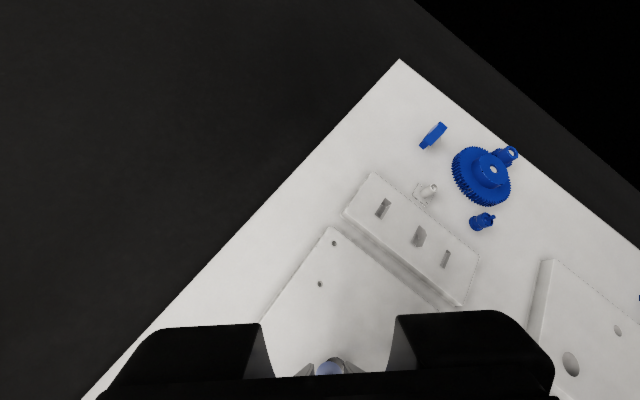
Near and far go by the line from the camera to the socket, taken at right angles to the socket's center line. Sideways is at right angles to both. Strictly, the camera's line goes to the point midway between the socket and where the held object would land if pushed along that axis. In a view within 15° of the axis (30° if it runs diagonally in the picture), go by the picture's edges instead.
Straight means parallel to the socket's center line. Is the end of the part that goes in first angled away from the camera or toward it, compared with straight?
away

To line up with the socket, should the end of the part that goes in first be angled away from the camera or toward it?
toward

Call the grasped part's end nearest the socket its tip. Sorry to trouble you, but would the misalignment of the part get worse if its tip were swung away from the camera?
Yes

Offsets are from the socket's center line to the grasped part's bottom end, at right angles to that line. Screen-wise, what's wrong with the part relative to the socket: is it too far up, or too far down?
It's too far down on the screen.

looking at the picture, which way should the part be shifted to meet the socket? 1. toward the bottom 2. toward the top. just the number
2

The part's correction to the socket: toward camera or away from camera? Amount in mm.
Away from camera, 4 mm.

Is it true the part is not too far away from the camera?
Yes

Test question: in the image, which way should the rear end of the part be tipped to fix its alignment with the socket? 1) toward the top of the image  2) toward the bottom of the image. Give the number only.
1

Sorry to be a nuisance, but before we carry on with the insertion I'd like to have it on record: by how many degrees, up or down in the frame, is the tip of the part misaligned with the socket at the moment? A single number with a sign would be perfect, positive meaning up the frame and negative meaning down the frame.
+10°

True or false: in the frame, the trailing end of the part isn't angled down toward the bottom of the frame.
False
